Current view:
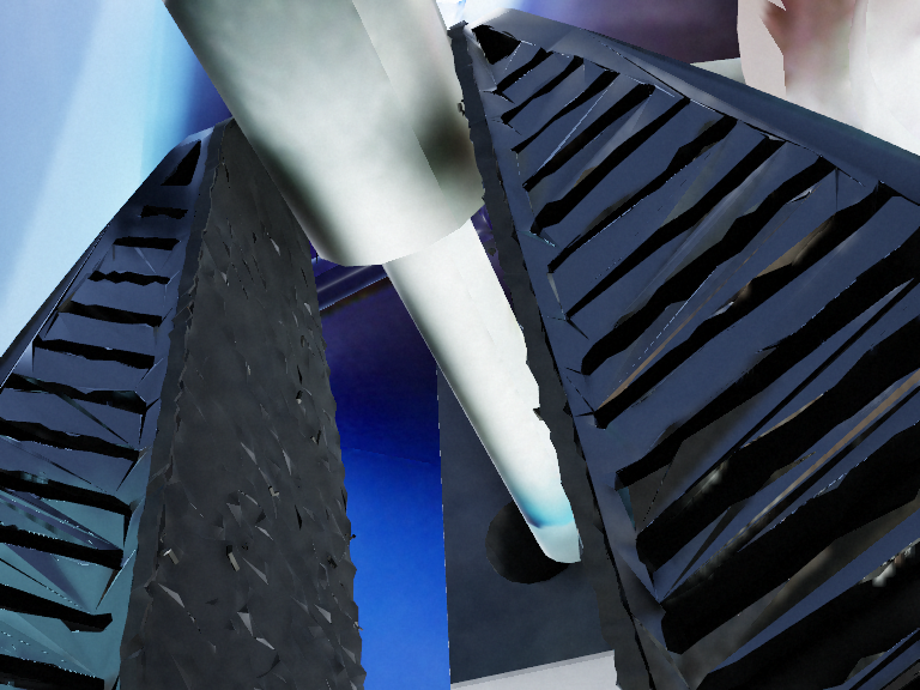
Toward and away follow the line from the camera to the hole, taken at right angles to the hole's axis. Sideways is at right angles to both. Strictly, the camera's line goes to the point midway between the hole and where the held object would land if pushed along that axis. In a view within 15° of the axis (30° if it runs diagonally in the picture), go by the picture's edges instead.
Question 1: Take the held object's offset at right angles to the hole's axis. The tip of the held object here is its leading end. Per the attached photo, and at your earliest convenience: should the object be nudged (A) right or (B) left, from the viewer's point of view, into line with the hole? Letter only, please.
B
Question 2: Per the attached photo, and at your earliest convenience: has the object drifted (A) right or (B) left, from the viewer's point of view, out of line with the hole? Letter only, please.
A
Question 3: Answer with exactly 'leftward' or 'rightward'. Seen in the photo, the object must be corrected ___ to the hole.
leftward
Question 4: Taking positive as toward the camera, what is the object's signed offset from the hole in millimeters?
+4 mm
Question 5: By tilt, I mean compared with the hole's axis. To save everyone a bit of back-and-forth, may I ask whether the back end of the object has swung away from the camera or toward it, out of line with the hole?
Away
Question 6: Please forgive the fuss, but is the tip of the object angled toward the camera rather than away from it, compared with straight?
Yes
